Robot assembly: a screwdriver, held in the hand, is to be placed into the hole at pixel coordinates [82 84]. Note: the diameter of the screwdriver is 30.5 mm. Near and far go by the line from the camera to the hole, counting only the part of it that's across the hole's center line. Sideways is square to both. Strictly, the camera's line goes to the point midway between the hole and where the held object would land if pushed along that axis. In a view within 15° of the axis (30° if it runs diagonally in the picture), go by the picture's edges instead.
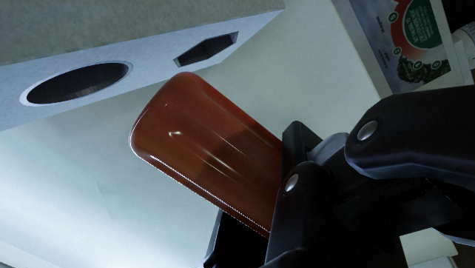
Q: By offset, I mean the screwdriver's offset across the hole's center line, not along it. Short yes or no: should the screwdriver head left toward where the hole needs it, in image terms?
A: Yes

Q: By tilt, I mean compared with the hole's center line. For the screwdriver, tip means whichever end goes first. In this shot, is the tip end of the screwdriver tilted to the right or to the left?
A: It's tilted to the left.

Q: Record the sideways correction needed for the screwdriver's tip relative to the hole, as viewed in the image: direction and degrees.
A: Right, 27°

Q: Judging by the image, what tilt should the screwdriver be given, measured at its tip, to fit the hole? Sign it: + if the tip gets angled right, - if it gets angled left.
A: 27°

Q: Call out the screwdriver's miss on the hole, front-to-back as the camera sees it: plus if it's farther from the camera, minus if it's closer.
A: -22.5 mm

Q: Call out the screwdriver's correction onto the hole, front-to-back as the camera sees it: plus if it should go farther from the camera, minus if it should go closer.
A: +22.5 mm
